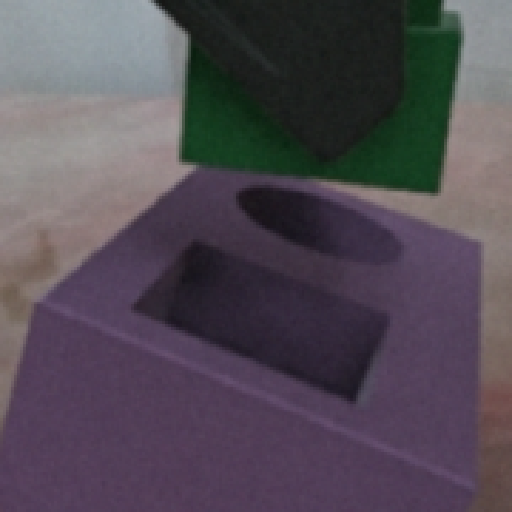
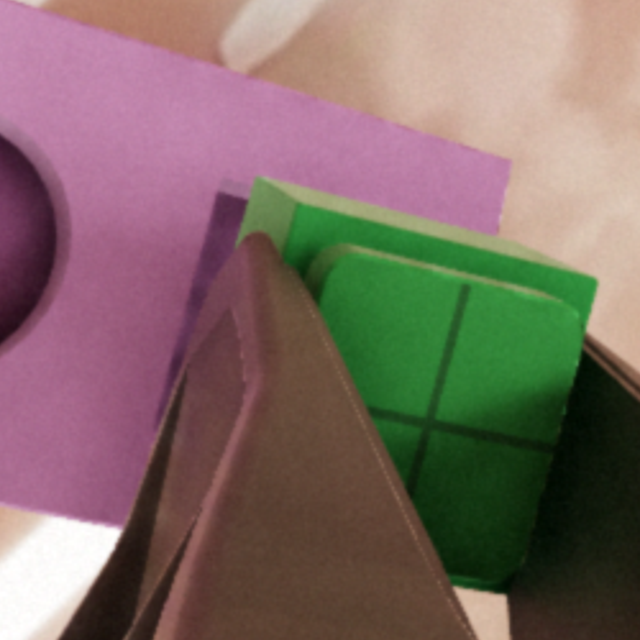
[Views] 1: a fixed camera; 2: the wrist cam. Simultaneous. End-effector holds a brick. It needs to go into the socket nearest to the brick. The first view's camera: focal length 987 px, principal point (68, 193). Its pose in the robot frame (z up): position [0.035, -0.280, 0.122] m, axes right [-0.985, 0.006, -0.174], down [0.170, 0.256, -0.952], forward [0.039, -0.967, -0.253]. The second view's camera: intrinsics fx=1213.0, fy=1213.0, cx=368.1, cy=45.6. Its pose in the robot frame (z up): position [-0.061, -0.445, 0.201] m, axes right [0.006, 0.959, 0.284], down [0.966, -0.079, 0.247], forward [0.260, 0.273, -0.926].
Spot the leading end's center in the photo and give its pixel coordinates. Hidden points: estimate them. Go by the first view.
(318, 152)

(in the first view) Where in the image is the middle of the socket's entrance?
(268, 312)

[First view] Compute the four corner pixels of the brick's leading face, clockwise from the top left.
(177, 163), (227, 120), (440, 143), (439, 196)

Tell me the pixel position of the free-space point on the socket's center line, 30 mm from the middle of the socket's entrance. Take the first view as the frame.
(339, 118)

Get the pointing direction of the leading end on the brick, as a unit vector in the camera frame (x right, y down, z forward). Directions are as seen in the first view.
[-0.04, 0.96, 0.27]

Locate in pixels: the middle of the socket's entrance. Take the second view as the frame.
(308, 335)

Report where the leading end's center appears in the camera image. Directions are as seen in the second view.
(353, 351)

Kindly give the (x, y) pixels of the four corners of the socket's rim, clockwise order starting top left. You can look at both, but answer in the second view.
(221, 176), (448, 243), (394, 493), (149, 439)

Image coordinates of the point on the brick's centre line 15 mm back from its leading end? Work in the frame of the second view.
(396, 393)

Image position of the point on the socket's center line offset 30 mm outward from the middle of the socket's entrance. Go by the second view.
(398, 347)

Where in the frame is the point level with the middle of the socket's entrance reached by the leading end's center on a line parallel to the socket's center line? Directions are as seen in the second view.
(287, 340)

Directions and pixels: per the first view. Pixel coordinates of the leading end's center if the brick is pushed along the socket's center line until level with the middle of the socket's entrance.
(263, 303)

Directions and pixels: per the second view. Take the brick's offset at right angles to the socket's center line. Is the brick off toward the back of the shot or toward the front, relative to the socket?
Toward the front

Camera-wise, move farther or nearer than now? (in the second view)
Farther

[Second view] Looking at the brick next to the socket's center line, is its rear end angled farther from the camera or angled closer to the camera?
closer

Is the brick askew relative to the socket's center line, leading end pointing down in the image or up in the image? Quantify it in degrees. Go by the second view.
12.6° up

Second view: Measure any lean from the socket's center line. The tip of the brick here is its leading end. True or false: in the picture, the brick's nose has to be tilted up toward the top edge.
False

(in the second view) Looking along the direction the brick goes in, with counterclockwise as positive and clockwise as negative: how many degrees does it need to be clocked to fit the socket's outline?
-1.9°

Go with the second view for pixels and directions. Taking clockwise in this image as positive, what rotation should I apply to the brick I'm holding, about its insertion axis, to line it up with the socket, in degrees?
+1.9°

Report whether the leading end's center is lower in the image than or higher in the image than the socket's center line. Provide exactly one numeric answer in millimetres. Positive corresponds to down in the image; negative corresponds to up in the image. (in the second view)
1
